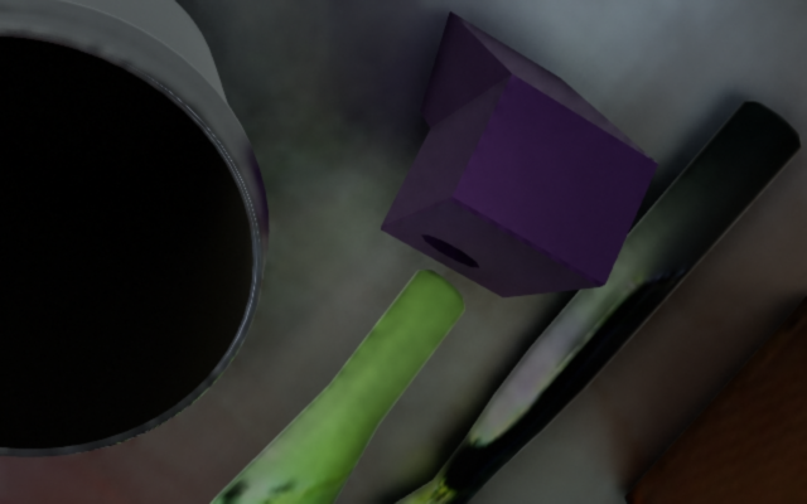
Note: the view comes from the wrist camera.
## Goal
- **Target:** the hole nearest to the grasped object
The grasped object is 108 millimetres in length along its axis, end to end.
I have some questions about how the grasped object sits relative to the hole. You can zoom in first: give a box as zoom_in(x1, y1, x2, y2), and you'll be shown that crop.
zoom_in(240, 134, 610, 504)
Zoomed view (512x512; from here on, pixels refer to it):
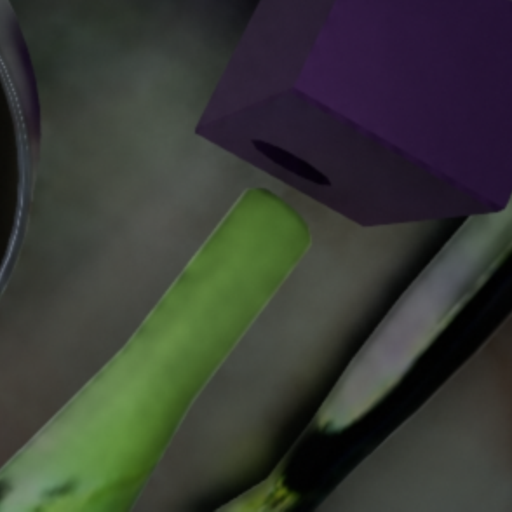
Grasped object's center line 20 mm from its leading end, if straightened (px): (222,342)

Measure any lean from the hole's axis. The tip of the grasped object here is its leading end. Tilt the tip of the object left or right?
Left

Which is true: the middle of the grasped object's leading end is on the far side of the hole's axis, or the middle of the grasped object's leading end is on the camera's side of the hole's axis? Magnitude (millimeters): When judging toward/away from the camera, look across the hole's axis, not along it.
6.5 mm to the far side
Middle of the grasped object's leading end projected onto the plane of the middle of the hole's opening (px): (300,179)
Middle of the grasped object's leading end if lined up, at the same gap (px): (278,189)

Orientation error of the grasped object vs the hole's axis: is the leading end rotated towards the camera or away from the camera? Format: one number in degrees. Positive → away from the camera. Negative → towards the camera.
+1

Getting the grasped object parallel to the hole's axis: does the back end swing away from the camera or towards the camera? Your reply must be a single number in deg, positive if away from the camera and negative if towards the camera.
+1
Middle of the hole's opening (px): (291,163)
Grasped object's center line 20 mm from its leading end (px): (196,325)
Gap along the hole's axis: 3.8 mm
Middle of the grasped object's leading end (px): (288,205)
